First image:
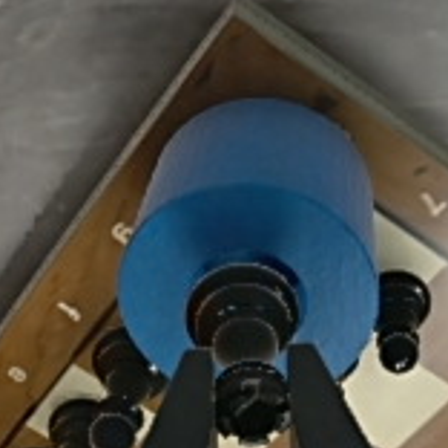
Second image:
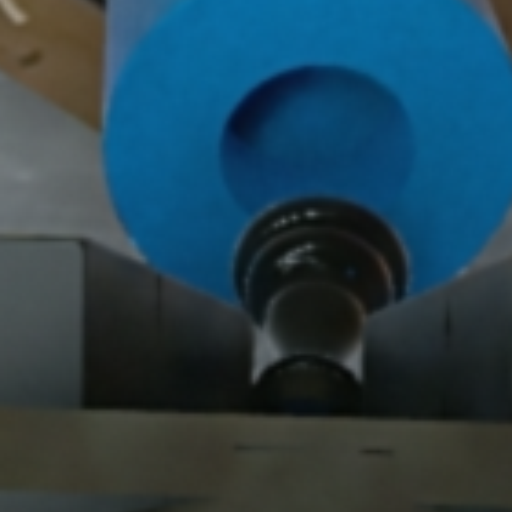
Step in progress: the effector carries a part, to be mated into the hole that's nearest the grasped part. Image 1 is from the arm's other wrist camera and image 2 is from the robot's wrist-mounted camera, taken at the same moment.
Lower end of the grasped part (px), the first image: [241, 310]
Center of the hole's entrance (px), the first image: [246, 302]
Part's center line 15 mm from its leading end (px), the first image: [247, 363]
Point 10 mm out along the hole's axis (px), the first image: [241, 335]
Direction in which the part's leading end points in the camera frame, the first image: [-0.06, -0.35, 0.93]
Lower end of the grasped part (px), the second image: [321, 264]
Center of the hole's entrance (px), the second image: [317, 152]
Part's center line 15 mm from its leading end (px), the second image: [312, 352]
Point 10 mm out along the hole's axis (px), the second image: [326, 200]
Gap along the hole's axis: 12.1 mm
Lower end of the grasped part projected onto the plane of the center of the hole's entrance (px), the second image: [311, 204]
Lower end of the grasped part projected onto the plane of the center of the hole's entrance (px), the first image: [247, 271]
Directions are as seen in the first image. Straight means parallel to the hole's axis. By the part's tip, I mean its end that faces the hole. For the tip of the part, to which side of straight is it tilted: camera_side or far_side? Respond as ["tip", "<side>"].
["tip", "far_side"]
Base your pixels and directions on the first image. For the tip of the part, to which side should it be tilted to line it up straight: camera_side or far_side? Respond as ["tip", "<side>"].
["tip", "camera_side"]
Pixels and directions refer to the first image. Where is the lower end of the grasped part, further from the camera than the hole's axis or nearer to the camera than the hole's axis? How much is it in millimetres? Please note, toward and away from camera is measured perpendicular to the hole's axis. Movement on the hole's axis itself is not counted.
Nearer, 6.5 mm
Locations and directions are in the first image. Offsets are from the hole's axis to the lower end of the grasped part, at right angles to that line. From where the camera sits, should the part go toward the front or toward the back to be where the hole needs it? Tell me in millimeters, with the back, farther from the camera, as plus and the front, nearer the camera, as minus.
+6.5 mm
